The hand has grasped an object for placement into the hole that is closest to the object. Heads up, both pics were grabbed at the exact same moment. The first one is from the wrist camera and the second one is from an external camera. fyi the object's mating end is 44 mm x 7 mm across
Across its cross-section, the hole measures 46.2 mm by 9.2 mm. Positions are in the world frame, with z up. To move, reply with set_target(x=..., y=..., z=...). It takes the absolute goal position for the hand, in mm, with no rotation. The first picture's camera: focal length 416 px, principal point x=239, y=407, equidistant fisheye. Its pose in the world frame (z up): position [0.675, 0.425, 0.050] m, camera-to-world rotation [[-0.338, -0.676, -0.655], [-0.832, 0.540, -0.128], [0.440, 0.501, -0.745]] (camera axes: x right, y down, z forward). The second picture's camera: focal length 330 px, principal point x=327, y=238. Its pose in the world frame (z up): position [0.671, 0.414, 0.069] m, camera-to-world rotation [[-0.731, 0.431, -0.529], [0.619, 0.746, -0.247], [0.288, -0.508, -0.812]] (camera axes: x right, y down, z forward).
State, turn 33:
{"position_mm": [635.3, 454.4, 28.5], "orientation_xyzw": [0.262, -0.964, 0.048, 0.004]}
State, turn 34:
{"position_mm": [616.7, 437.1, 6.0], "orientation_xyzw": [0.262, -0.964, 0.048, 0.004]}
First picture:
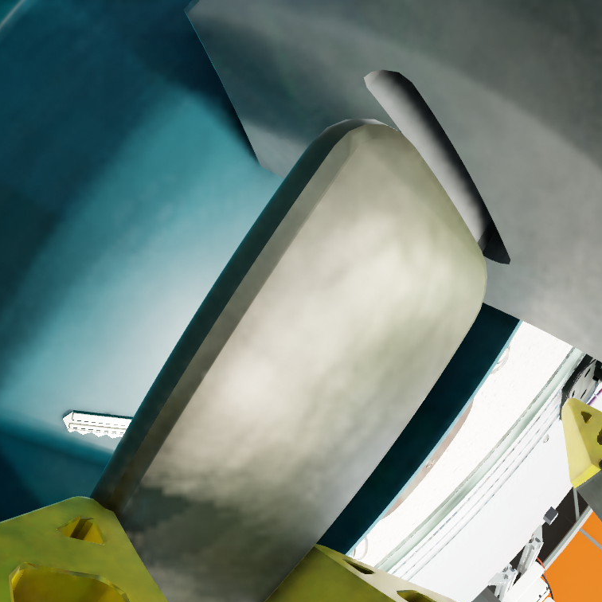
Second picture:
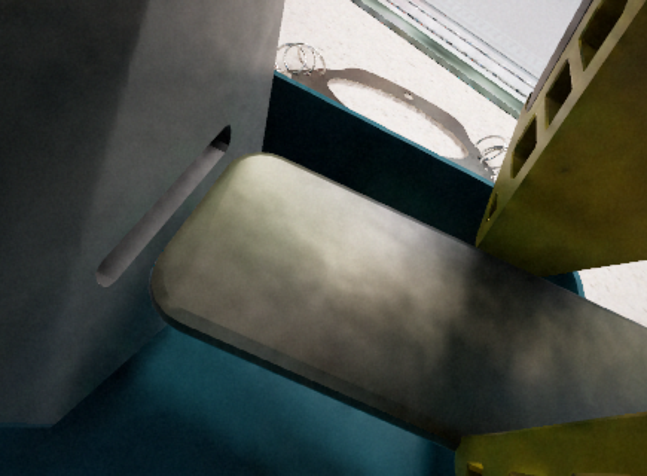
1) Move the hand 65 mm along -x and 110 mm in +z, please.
set_target(x=551.7, y=437.1, z=116.0)
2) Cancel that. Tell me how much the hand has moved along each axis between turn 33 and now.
[-18.6, -17.3, -22.5]
